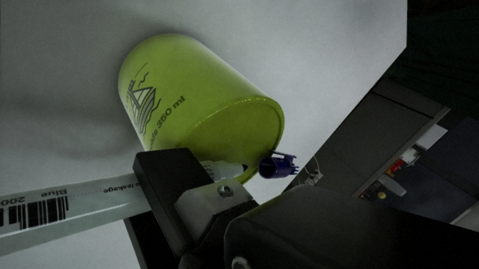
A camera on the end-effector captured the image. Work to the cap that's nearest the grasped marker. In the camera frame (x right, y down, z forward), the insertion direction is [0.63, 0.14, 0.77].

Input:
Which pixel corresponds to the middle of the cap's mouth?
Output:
(266, 167)

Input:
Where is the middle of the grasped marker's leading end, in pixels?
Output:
(247, 166)

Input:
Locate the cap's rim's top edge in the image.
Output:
(266, 157)

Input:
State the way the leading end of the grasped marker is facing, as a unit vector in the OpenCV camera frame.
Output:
[0.67, -0.03, 0.74]

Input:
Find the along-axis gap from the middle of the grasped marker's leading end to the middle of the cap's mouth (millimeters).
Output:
23.0 mm

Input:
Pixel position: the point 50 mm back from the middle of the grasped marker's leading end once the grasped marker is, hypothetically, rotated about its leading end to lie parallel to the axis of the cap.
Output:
(173, 165)

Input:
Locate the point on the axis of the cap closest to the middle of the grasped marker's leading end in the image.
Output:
(246, 166)

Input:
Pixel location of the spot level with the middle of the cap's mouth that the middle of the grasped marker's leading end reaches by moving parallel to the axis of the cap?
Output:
(267, 167)

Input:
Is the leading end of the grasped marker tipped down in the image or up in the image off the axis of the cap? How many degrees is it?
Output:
Up, 9°

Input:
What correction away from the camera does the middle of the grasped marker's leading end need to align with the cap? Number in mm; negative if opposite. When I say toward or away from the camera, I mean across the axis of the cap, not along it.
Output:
0.3

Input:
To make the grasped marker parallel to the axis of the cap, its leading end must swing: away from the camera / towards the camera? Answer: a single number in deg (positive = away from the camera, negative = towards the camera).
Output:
3
